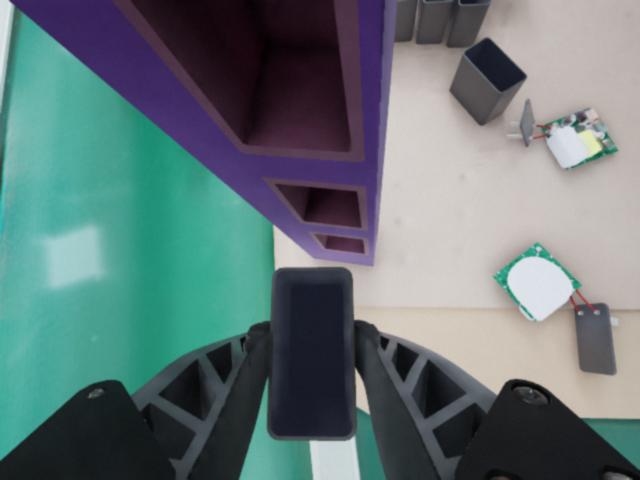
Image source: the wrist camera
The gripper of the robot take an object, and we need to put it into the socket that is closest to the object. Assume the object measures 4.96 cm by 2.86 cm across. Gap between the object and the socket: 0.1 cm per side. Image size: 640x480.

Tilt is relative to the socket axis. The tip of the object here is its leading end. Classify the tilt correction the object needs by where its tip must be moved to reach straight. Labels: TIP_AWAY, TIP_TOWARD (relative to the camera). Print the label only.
TIP_TOWARD
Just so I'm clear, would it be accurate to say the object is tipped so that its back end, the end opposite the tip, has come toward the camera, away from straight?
Yes
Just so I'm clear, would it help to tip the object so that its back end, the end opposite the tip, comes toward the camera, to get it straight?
No
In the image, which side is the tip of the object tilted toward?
Left
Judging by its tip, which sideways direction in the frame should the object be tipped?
Right
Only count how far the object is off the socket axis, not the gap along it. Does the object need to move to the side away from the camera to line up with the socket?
No
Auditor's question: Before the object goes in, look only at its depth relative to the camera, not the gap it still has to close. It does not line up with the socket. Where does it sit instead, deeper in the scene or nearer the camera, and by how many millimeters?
Deeper in the scene, 3.3 mm
